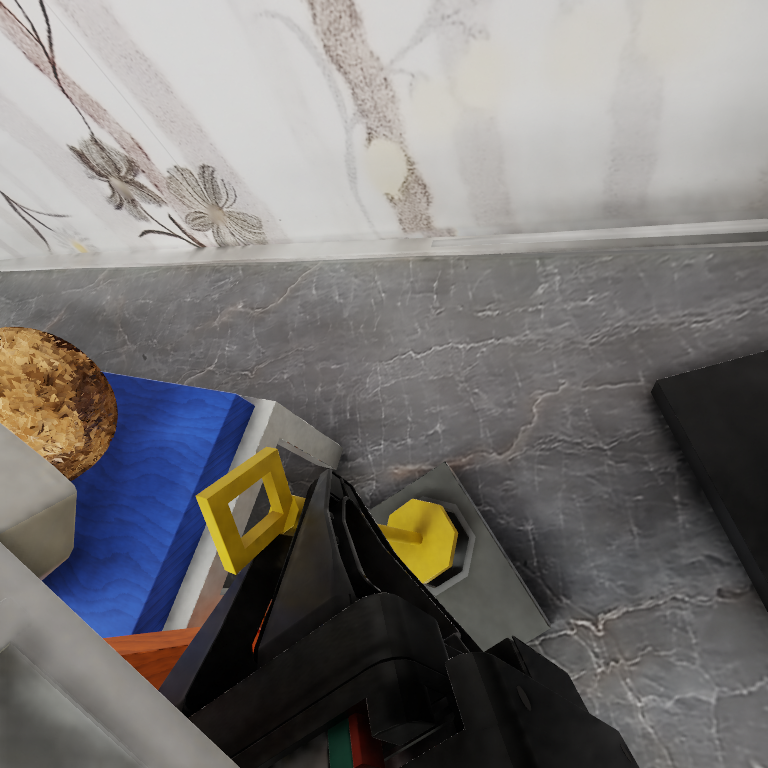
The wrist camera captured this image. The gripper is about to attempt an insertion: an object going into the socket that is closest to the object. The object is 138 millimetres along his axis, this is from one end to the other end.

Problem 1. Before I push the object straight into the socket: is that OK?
No. Tilt the object's back end 4° toward the top of the picture and 8° to the near side, pivoting on its leading end. Shift the object 3.1 mm to the near side. Then guide it straight in.
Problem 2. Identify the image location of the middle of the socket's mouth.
(428, 543)
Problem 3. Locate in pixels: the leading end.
(421, 539)
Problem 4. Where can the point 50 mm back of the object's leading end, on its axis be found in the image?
(373, 530)
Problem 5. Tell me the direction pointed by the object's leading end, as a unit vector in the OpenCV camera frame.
[0.48, 0.38, 0.79]
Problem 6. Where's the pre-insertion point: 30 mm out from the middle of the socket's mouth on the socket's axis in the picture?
(412, 537)
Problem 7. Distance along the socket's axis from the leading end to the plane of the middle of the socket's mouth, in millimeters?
4.9 mm
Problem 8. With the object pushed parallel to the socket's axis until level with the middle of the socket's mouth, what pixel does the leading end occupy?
(423, 540)
